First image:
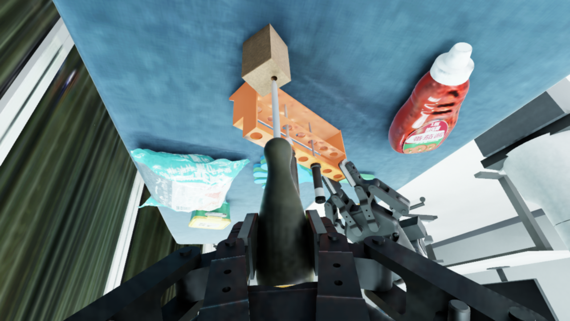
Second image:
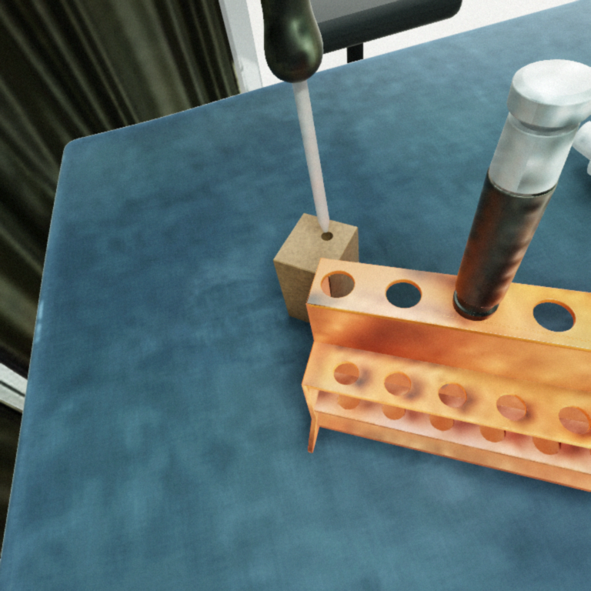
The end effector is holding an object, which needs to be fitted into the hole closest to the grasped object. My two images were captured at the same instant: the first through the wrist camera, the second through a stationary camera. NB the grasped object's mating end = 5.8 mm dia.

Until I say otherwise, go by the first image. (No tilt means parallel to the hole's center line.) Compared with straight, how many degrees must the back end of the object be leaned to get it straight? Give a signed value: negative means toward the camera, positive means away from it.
+5.8°
